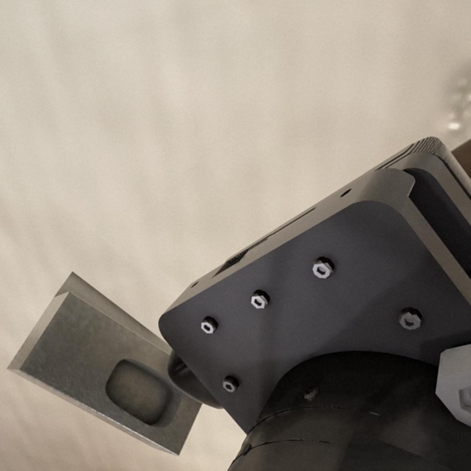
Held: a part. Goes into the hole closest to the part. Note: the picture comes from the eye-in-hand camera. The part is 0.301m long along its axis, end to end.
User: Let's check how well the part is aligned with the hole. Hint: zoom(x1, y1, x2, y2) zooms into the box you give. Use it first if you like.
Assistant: zoom(40, 231, 280, 471)
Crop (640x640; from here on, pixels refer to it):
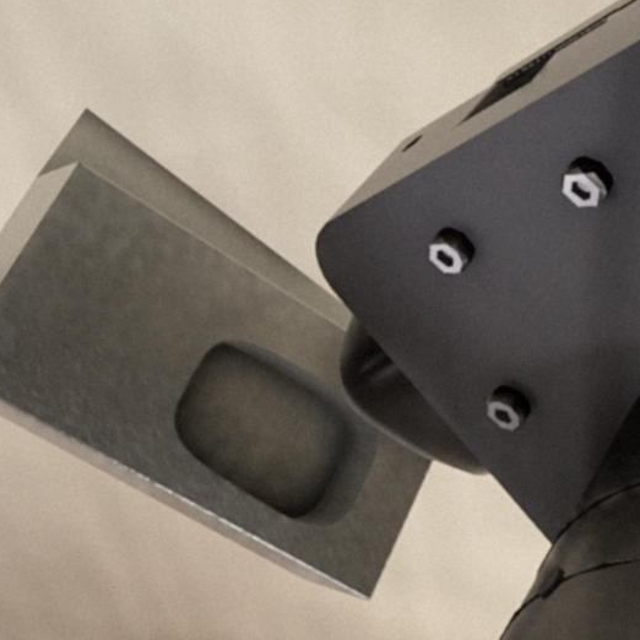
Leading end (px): [397, 404]
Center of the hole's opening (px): [279, 431]
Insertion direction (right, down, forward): [-0.55, 0.20, 0.81]
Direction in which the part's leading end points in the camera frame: [-0.66, 0.50, 0.57]
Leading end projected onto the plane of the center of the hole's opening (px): [364, 401]

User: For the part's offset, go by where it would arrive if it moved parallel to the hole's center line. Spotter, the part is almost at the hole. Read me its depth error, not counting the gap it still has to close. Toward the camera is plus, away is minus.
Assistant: -17 mm

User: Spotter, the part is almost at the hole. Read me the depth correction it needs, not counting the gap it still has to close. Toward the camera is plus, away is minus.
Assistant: +17 mm

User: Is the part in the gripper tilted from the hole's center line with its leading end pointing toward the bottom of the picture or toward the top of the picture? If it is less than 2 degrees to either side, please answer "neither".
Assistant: Down

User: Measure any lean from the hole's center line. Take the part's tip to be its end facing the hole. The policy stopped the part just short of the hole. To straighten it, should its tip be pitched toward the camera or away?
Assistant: Its tip should be pitched away from the camera.
